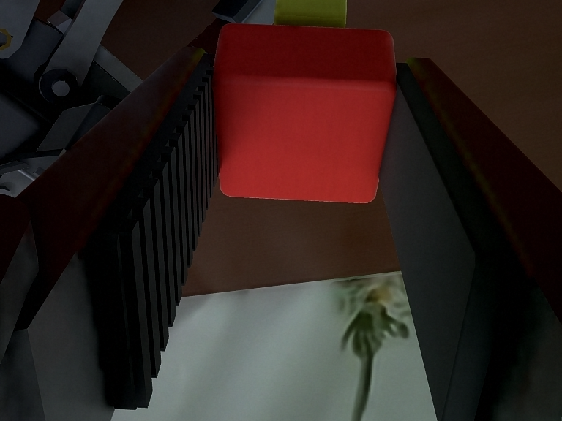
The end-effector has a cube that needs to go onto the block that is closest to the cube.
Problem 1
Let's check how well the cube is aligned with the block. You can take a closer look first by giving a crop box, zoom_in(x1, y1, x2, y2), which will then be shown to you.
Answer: zoom_in(200, 0, 450, 250)
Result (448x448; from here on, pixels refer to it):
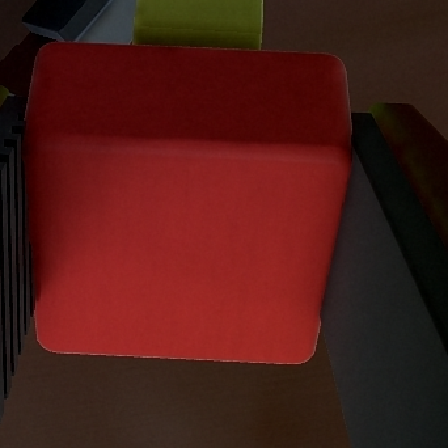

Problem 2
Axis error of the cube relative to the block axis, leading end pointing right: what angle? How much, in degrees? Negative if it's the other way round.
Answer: -1.3

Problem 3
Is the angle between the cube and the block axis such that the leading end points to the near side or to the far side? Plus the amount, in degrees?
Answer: 0.7° to the near side

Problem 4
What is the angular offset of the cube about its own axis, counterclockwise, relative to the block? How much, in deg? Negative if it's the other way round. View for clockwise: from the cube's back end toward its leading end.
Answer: -0.1

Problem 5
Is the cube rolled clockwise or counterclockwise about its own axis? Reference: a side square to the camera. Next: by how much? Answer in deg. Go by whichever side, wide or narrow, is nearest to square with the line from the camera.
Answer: 0.7° clockwise

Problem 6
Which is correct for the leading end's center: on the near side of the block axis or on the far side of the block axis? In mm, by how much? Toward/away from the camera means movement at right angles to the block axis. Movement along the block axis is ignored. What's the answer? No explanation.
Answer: 2.5 mm to the near side

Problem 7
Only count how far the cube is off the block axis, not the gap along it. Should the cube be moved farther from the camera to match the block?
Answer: Yes
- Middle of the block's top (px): [190, 140]
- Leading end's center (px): [184, 162]
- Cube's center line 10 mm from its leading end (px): [181, 229]
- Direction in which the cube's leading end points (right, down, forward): [0.05, -0.79, 0.62]
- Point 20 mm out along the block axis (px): [181, 269]
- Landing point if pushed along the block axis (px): [187, 121]
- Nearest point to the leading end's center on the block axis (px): [188, 180]
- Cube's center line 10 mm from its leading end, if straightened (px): [179, 228]
